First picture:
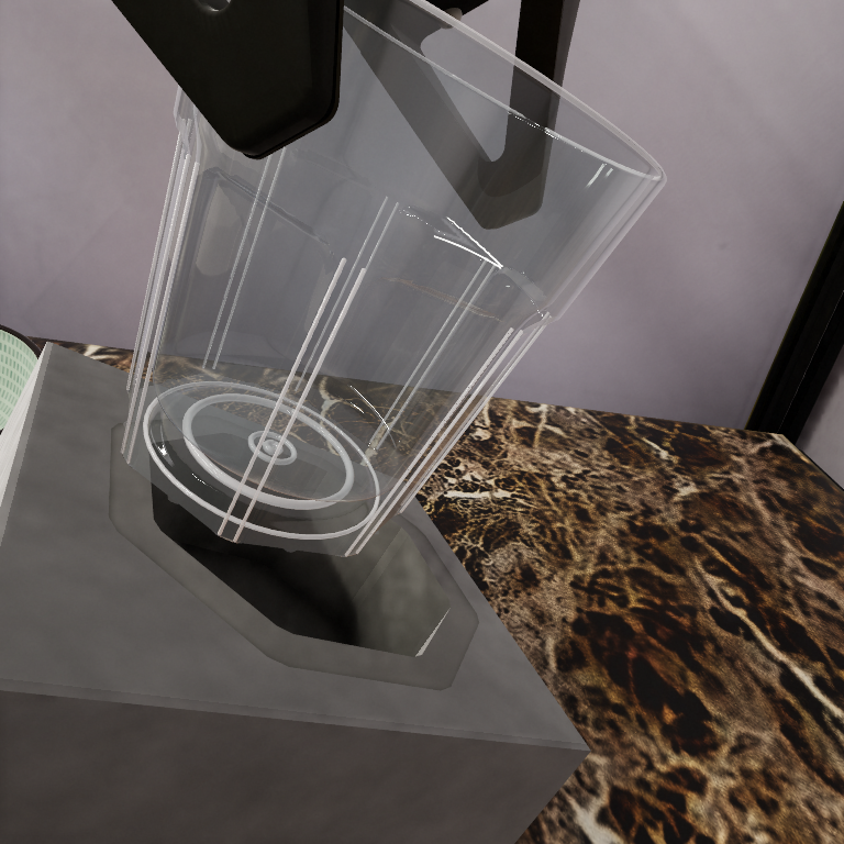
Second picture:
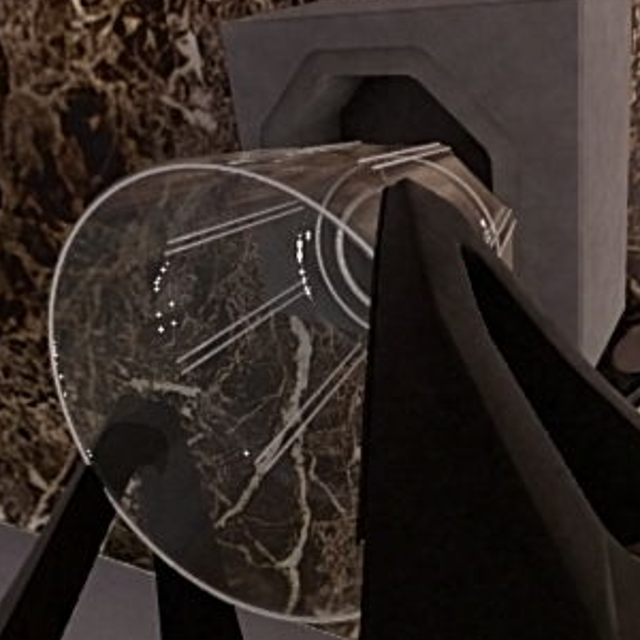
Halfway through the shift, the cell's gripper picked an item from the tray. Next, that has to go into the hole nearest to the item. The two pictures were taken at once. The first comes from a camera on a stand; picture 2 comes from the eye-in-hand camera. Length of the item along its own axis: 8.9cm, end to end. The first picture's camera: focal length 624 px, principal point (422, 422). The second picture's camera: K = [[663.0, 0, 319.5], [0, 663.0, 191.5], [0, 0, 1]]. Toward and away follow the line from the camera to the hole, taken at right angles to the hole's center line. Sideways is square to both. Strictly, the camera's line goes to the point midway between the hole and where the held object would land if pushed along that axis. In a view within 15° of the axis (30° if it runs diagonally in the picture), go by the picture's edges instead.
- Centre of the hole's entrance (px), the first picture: (308, 528)
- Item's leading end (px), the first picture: (269, 453)
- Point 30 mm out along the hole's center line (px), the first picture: (378, 420)
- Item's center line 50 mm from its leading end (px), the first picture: (361, 259)
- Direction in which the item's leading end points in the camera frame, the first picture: [-0.46, 0.79, 0.40]
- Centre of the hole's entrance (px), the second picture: (377, 195)
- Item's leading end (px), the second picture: (402, 251)
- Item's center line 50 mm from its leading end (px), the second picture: (324, 316)
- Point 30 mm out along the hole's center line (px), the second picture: (320, 233)
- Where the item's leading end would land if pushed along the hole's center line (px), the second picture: (416, 239)
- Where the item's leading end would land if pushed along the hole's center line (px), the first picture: (252, 482)
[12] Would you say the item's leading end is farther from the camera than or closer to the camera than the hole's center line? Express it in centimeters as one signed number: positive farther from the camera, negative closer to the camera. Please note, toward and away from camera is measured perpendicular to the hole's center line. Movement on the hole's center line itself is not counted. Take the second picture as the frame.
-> -0.14
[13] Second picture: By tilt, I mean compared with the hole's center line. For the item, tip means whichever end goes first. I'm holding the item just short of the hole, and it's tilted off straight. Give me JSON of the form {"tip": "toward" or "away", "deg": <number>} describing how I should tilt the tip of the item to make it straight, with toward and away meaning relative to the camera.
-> {"tip": "toward", "deg": 12}
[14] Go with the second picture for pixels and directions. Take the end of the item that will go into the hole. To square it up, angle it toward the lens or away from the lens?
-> Toward the lens
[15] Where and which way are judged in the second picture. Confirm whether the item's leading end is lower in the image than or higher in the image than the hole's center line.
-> Lower
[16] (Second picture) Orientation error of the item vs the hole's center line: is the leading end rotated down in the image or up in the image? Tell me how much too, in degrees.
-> Down, 1°
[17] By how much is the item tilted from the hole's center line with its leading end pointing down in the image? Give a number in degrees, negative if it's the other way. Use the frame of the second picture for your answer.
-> 1
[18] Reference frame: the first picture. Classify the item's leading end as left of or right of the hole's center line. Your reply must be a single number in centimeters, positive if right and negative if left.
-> -1.65
